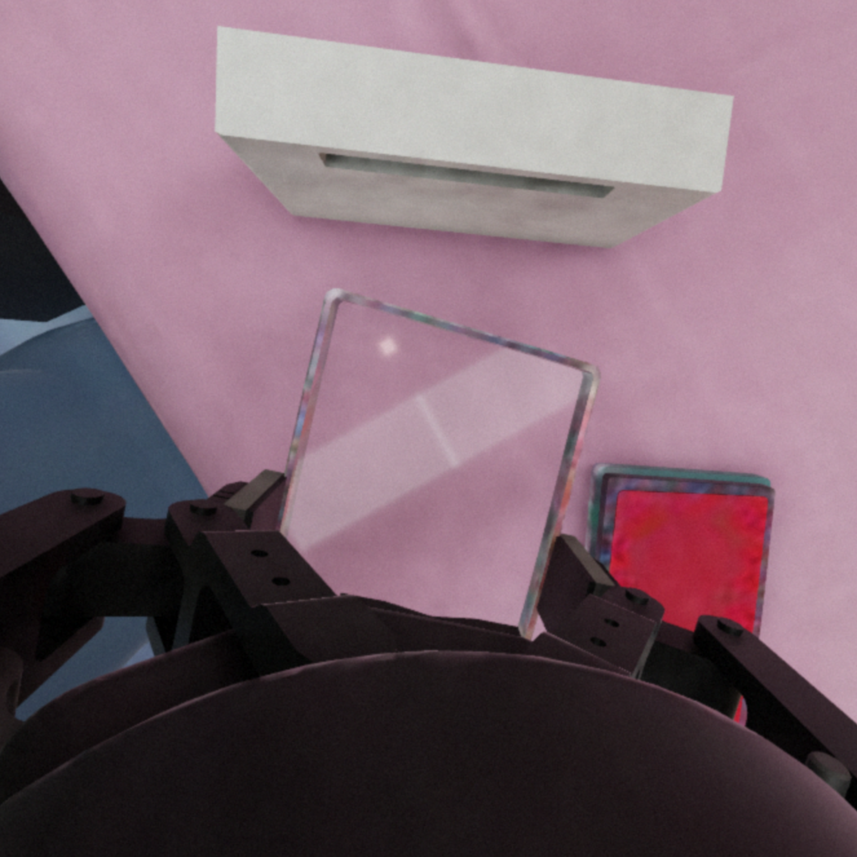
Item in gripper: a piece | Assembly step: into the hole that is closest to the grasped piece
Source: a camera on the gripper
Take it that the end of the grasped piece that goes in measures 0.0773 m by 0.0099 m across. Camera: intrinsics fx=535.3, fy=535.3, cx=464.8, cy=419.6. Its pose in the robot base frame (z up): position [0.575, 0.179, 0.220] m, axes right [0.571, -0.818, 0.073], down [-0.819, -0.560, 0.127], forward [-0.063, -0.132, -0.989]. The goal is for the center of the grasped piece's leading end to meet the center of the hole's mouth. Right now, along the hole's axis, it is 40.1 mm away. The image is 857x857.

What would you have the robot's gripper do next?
Tilt the piece's back end 12° to the right, pivoting on its leading end. Shift the piece 3.3 mm to the left and 3.2 mm further from the camera. Then guide it straight in.
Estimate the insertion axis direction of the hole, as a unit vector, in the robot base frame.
[0.86, 0.50, 0.00]
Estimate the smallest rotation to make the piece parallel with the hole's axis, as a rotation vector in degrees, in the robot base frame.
[0, 0, 12]
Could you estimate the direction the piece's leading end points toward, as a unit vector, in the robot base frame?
[0.95, 0.32, 0.00]
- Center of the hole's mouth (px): (469, 176)
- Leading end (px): (469, 327)
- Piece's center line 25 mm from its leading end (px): (444, 415)
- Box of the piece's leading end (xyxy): [329, 284, 604, 366]
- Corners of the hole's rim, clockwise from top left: (318, 152), (616, 186), (603, 198), (325, 166)
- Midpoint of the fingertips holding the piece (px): (416, 533)
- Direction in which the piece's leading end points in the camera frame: [0.28, -0.96, -0.10]
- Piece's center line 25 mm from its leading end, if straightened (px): (462, 418)
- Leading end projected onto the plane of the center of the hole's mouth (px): (481, 173)
